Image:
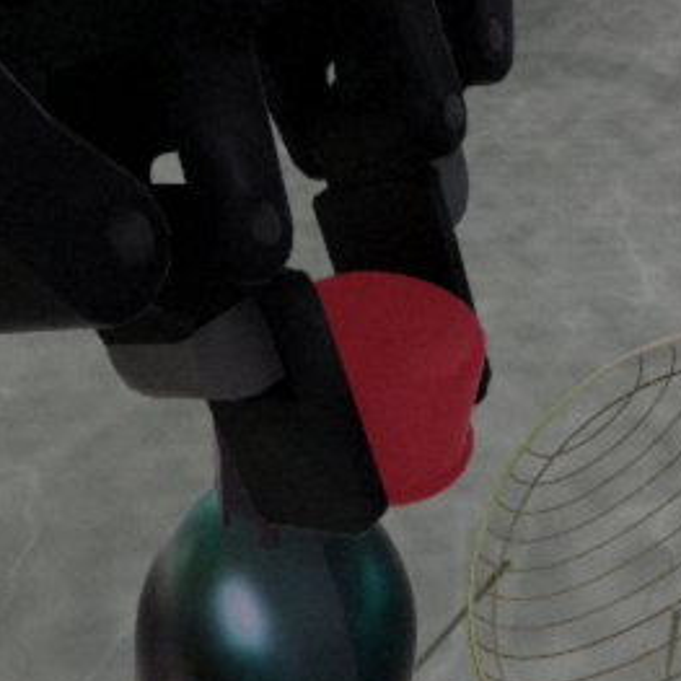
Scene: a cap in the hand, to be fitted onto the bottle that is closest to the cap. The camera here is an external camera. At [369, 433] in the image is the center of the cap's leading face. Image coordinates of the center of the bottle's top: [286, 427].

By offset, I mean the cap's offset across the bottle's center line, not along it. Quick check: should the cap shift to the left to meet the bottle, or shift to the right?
It should shift to the left.
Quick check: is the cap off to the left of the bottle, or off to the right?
It's off to the right.
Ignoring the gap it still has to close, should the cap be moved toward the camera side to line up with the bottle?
No
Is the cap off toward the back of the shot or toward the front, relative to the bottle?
Toward the front
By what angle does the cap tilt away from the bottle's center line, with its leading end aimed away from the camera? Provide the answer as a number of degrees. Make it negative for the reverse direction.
0.7
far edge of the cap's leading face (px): [371, 369]
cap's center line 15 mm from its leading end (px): [379, 357]
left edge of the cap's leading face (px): [265, 424]
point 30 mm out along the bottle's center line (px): [292, 273]
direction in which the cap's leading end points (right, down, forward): [-0.09, 0.71, 0.70]
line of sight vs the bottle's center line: 48.9°
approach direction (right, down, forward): [-0.09, 0.72, 0.69]
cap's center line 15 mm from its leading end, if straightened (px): [379, 356]
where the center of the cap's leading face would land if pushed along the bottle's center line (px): [365, 467]
